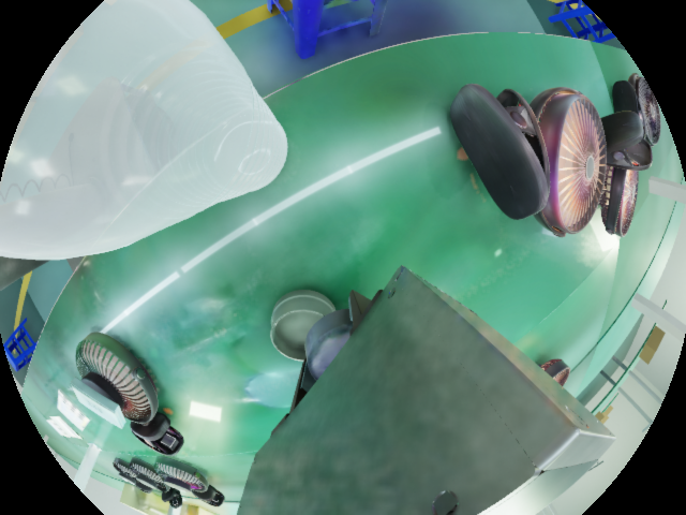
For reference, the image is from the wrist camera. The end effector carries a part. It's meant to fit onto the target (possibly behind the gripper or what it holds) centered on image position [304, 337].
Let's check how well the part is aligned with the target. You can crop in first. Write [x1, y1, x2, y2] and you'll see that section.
[200, 190, 460, 450]
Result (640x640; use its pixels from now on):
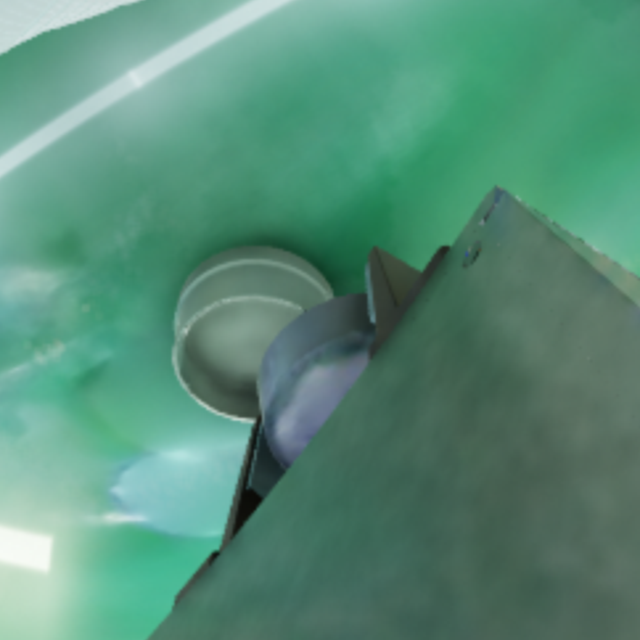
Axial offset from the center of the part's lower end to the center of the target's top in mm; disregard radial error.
22.4 mm
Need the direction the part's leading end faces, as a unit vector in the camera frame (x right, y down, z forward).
[-0.23, -0.31, 0.92]
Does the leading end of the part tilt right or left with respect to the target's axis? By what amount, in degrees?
left, 6 degrees
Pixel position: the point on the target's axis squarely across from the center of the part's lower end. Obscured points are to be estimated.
(255, 406)
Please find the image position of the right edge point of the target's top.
(339, 356)
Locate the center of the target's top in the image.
(255, 363)
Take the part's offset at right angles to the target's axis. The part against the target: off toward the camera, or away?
toward the camera
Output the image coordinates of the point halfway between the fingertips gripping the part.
(350, 364)
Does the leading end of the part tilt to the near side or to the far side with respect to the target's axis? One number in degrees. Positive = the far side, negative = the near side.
1
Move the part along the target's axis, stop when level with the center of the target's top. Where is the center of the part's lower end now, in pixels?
(349, 336)
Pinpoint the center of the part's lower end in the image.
(357, 377)
